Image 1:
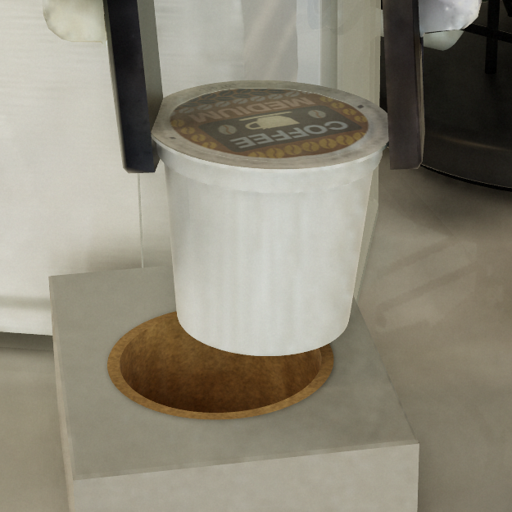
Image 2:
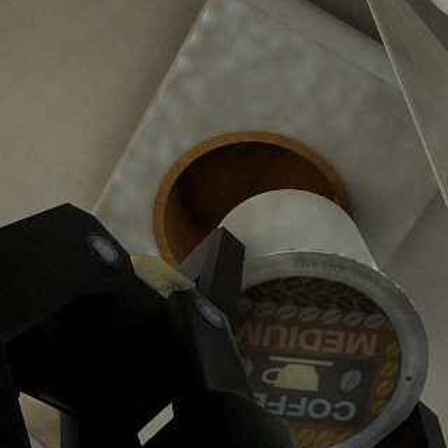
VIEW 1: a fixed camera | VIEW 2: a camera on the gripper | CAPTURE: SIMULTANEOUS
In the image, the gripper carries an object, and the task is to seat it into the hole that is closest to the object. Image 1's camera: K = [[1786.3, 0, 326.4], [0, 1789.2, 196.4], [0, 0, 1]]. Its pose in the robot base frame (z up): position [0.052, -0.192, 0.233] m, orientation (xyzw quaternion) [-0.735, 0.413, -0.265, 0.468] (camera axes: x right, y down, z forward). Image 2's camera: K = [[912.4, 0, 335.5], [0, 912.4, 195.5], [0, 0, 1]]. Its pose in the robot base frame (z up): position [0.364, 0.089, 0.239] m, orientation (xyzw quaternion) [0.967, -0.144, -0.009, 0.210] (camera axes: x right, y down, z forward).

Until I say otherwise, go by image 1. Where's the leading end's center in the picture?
(263, 317)

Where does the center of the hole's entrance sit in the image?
(220, 359)

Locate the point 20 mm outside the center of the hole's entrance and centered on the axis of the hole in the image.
(218, 276)

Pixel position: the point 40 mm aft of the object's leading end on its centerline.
(269, 142)

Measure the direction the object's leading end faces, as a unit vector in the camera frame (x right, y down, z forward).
[-0.05, 0.92, 0.39]

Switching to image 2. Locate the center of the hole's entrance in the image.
(253, 224)

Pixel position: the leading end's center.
(286, 258)

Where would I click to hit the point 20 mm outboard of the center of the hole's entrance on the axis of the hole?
(249, 263)

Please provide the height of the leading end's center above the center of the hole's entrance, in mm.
9 mm

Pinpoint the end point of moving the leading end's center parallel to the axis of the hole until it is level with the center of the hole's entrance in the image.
(286, 241)

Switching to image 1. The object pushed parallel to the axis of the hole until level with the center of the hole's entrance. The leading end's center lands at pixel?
(263, 354)

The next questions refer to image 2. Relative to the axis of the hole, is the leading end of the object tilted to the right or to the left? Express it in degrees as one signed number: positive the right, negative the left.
-3

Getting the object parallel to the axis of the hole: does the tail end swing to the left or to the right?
left

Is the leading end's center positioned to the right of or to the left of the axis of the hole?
right

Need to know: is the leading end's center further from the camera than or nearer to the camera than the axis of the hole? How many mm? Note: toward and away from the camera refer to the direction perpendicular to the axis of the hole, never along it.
further, 4 mm

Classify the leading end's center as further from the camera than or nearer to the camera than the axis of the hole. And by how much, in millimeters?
further, 4 mm
